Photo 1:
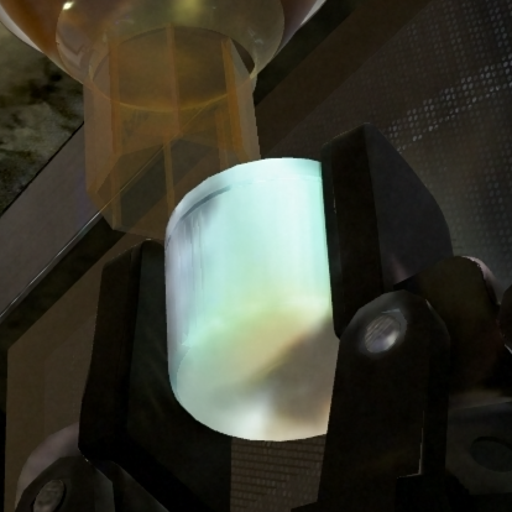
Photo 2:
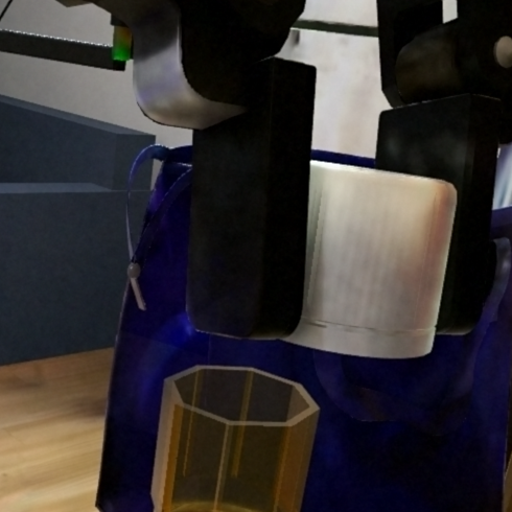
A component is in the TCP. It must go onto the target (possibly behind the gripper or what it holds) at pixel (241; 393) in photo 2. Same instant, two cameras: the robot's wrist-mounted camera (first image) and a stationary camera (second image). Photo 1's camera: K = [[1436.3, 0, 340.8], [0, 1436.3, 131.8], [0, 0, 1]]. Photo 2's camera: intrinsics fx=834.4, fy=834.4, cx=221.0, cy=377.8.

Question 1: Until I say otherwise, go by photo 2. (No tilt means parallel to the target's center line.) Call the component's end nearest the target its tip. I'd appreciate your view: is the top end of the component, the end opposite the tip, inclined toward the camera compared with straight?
No
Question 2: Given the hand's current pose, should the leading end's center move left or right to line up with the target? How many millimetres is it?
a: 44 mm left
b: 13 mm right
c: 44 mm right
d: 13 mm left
d
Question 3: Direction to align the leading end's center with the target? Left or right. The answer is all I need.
left
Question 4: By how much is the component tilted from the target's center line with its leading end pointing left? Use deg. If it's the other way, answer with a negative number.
-1
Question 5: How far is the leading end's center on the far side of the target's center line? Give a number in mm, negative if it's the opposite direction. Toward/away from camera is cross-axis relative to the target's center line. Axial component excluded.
+4
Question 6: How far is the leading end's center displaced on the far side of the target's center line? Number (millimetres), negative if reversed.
+4
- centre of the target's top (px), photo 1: (175, 189)
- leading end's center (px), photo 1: (275, 234)
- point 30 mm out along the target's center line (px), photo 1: (190, 369)
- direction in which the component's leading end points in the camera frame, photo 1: [-0.13, -0.69, 0.71]
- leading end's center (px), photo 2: (334, 330)
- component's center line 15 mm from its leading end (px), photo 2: (351, 235)
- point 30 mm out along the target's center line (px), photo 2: (270, 207)
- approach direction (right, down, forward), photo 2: [-0.13, 0.92, 0.36]
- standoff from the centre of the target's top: 12 mm
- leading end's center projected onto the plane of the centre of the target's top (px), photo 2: (321, 398)
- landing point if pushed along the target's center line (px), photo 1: (267, 167)
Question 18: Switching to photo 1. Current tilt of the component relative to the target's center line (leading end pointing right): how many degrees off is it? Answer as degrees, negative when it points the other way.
0
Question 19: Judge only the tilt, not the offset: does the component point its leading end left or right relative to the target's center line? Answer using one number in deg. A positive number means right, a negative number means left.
0
